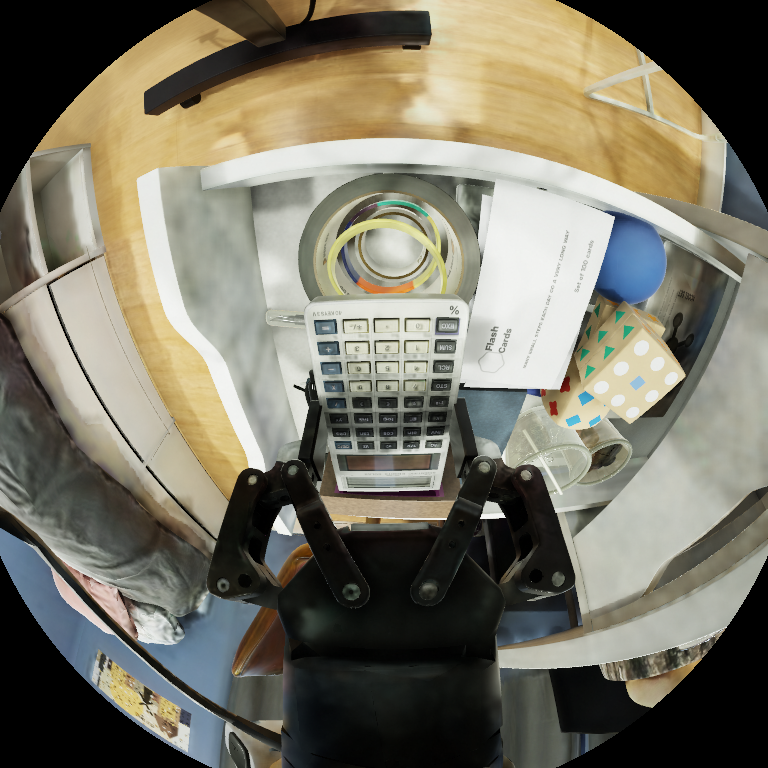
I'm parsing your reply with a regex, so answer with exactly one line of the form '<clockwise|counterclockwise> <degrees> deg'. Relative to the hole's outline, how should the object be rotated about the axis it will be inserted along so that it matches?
clockwise 2.9 deg
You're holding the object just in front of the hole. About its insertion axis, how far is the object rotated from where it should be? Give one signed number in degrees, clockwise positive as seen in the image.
-2.9°
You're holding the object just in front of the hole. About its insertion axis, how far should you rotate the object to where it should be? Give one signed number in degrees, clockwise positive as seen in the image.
+2.9°
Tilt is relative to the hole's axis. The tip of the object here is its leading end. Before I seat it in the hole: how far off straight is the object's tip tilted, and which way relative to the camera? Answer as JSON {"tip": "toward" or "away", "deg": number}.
{"tip": "toward", "deg": 1.8}
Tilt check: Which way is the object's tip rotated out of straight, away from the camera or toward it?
The tip is rotated 1.8° toward the camera.
